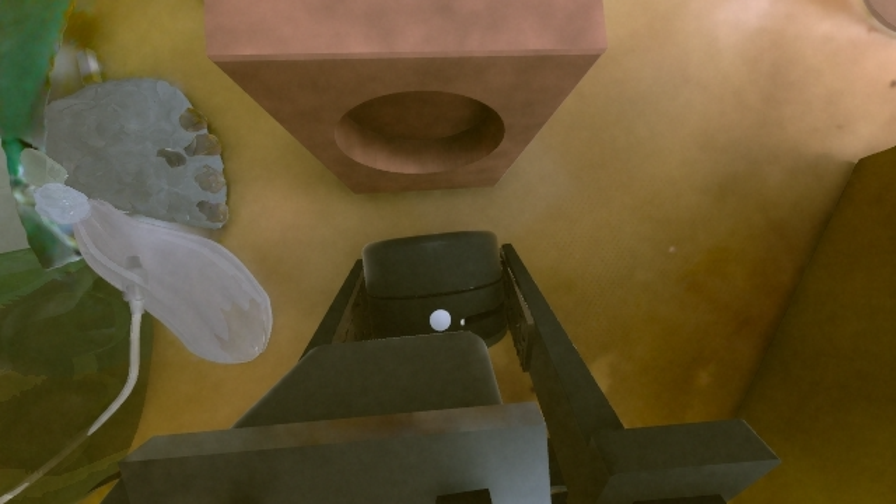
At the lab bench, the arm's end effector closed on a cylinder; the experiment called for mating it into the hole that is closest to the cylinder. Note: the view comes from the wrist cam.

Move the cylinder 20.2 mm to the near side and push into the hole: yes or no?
No. Tilt the cylinder's rear end 2 degrees left and 4 degrees to the near side, pivoting on its leading end. Then make that move, and push it straight in.
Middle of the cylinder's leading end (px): x=430, y=236
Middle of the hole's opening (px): x=422, y=144
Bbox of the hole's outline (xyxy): [335, 90, 505, 173]
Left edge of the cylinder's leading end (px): x=365, y=243
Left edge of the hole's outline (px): x=339, y=148
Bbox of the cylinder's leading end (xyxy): [363, 228, 494, 243]
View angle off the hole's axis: 65 degrees
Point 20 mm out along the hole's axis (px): x=426, y=201
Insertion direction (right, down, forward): [-0.07, -1.00, 0.04]
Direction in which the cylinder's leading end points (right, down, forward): [-0.11, -0.99, -0.03]
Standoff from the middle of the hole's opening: 30.0 mm
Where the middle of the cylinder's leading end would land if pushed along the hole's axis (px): x=425, y=166
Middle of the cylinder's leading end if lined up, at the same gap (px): x=428, y=230
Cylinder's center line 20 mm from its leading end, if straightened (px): x=433, y=284
